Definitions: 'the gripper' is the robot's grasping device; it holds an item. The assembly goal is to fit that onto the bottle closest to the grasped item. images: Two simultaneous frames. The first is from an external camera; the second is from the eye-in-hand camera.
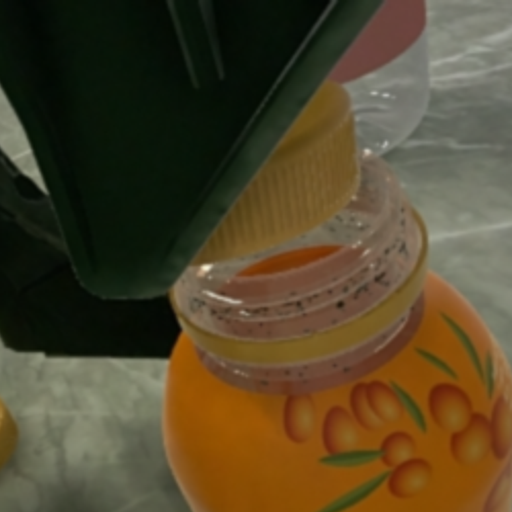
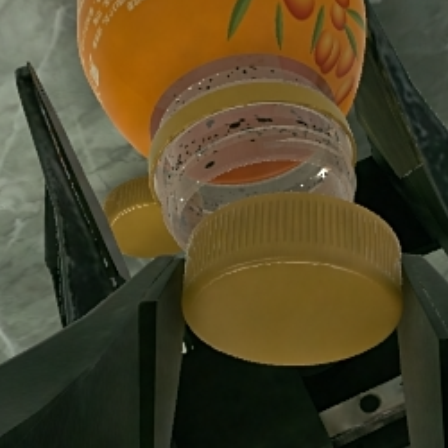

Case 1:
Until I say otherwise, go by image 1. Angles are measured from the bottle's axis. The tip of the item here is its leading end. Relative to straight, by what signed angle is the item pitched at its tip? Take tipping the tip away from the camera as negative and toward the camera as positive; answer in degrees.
+11°

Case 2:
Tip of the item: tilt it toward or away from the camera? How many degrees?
Away, 11°

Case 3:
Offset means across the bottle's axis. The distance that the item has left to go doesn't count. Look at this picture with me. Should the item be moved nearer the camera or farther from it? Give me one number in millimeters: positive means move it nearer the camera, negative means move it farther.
-1.8 mm

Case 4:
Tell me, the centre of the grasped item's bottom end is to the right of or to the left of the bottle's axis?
Left

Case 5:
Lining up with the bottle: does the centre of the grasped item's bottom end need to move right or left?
Right
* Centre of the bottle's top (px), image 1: (276, 209)
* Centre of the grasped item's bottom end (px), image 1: (217, 205)
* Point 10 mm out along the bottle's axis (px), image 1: (264, 156)
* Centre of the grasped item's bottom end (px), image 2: (294, 258)
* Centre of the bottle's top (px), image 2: (265, 216)
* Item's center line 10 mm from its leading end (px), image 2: (293, 304)
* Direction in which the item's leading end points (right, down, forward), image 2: [-0.02, -0.76, 0.65]
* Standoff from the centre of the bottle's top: 5.5 mm
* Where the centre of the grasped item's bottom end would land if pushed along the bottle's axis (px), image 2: (288, 234)
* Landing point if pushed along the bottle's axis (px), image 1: (225, 232)

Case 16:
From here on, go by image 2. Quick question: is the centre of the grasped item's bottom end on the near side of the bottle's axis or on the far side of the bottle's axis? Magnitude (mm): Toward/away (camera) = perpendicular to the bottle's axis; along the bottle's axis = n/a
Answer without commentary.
Far side, 7.6 mm
